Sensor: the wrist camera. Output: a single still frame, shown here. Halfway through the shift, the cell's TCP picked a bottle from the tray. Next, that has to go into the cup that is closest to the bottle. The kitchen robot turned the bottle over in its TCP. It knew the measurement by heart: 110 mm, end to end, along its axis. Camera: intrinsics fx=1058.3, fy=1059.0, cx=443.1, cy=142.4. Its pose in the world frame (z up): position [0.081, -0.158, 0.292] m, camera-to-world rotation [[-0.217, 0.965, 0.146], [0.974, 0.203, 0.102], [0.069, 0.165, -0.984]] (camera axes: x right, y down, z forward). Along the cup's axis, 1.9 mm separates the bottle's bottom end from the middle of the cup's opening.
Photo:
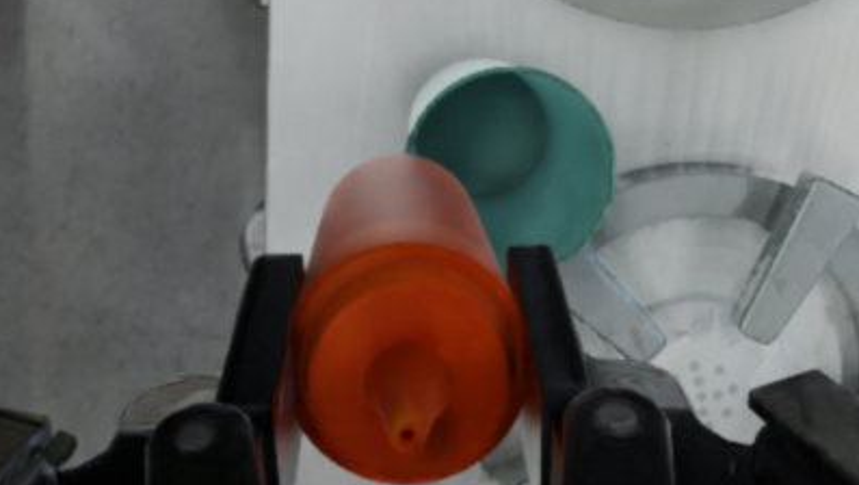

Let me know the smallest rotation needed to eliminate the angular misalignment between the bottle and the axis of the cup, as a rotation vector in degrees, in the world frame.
[-1, 1, 0]

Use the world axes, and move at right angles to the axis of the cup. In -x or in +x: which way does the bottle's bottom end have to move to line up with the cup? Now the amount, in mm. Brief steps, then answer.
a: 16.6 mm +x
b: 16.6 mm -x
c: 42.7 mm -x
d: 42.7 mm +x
Move right ≈ 24.3 mm, along [-0.22, 0.98, 0.00]
Move down in the image ≈ -11.5 mm, along [0.98, 0.22, 0.00]
x: 24.3 × -0.22 + -11.5 × 0.98 = -16.6 mm
=> b

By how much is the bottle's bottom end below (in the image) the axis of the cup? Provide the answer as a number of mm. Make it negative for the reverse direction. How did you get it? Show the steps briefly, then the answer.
Leading end at (399, 229), cup at (510, 174)
Gap along the axis ≈ 1.9 mm
Pushed straight in, it lands at (398, 227)
Its miss has a component of 51.5 px down in the image
Scale that way ≈ 4.48 px/mm
Offset = 51.5 / 4.48 = 11.5 mm
=> 11.5

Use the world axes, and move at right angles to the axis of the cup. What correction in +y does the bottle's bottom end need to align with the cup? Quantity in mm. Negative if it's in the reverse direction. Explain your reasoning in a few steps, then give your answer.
Move right ≈ 24.3 mm, along [-0.22, 0.98, 0.00]
Move down in the image ≈ -11.5 mm, along [0.98, 0.22, 0.00]
y: 24.3 × 0.98 + -11.5 × 0.22 = 21.3 mm
=> 21.3

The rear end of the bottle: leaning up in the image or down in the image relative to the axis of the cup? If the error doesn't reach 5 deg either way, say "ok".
ok

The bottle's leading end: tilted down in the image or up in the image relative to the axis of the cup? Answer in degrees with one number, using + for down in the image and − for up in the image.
1
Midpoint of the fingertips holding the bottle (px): (406, 300)
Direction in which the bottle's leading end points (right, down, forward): [-0.06, -0.14, 0.99]
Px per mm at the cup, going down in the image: 4.5
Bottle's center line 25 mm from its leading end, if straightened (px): (402, 261)
